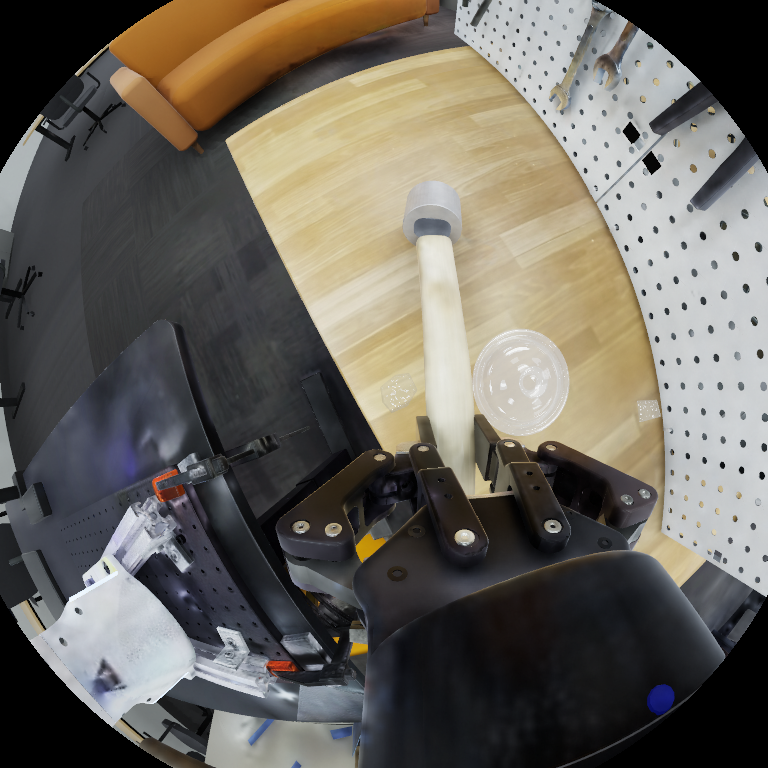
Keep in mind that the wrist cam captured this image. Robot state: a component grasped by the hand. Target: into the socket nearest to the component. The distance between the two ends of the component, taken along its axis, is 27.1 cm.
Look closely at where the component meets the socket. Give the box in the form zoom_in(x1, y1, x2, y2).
zoom_in(340, 150, 550, 360)
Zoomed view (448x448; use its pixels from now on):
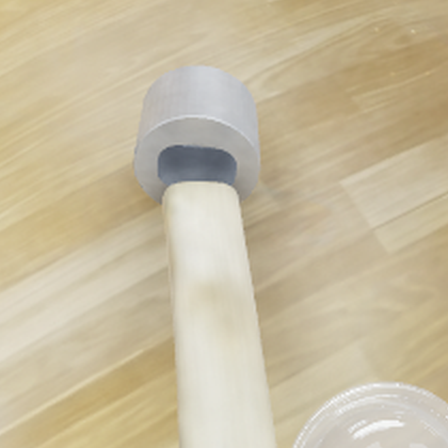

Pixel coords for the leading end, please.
(199, 198)

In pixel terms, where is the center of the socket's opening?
(196, 168)

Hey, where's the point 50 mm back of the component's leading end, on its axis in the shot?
(213, 306)

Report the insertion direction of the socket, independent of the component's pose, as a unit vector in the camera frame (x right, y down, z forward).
[0.14, -0.91, 0.40]

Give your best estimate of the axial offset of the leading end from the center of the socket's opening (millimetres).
2.4 mm

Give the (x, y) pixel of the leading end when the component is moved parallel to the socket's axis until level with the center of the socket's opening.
(199, 194)

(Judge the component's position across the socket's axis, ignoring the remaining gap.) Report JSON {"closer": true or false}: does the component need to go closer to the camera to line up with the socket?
{"closer": true}

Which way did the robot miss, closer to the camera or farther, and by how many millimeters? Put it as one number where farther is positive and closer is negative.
+11.9 mm

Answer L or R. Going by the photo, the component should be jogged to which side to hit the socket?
L

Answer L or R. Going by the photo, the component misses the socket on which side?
R

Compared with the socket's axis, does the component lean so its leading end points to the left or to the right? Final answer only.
left

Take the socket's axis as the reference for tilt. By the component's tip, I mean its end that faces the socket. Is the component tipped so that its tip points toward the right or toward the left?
Its tip points toward the left.

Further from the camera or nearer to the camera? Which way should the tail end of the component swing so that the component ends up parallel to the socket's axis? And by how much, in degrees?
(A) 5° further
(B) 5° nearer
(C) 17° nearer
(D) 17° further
B

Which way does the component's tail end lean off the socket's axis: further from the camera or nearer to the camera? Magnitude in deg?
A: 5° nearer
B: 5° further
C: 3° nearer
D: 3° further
B

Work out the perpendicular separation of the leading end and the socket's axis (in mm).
12.0 mm
